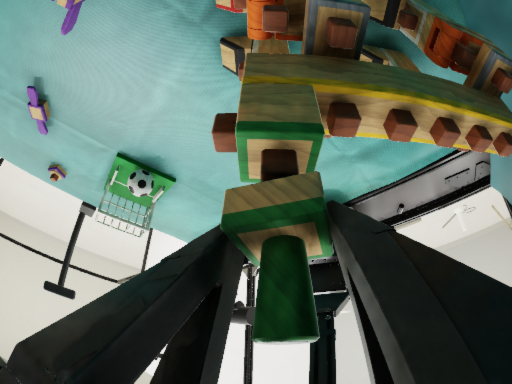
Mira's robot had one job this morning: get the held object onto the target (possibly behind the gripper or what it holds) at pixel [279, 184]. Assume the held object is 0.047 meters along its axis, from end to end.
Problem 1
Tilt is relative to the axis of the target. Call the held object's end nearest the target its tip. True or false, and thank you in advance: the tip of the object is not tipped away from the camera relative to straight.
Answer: False
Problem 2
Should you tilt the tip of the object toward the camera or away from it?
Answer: toward
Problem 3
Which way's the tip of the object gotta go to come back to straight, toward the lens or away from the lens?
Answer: Toward
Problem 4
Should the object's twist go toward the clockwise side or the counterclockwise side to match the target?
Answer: clockwise
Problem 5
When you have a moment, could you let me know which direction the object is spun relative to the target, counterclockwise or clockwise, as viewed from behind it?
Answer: Counterclockwise
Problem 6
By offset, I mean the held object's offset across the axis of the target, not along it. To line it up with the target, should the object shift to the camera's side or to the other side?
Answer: the camera's side
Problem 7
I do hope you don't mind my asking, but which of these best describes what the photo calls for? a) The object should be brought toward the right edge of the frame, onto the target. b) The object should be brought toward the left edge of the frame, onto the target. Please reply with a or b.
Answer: b
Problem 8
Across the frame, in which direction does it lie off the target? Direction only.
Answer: right
